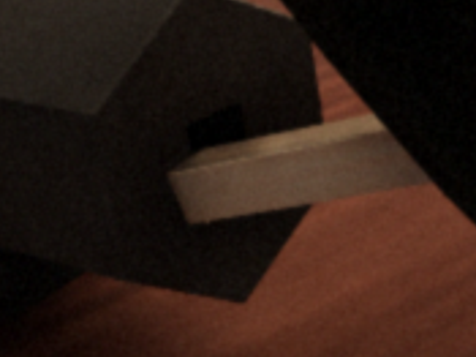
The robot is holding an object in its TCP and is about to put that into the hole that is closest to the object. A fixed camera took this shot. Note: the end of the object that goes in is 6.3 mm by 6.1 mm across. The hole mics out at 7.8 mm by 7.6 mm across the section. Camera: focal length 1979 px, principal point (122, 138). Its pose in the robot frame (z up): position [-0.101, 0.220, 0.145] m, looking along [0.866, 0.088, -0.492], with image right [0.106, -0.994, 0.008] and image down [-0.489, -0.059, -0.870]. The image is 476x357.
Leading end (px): (192, 187)
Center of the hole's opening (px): (219, 147)
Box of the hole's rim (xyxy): [186, 101, 251, 194]
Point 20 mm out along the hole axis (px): (358, 175)
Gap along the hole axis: 1 mm
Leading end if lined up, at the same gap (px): (226, 149)
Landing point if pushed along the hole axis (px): (185, 185)
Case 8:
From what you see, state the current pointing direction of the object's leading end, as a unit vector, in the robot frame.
[0.52, 0.68, -0.52]
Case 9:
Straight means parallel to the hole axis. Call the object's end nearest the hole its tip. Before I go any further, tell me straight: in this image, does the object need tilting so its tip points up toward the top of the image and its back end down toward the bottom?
Yes
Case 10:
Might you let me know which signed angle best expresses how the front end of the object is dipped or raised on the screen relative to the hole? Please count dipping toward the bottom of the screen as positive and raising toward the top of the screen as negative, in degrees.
+16.1°
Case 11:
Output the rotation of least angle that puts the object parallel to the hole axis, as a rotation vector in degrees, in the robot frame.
[11, -12, -5]
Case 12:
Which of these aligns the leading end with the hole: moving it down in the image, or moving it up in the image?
Up
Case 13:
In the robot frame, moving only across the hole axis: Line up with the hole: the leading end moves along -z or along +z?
+z
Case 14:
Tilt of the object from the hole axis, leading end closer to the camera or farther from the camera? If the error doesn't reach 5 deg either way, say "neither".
neither
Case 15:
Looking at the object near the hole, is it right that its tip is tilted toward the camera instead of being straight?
No
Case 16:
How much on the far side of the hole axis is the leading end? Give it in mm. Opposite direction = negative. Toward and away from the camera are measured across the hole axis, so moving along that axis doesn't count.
-4
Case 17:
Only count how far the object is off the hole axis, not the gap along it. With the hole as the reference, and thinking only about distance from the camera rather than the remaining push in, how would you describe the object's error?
Closer to the camera than the target
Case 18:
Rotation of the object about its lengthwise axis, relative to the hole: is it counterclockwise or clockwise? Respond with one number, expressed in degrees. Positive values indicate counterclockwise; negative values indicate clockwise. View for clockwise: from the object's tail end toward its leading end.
+5.4
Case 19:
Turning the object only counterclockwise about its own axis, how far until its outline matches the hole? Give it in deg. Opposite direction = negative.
-5.4
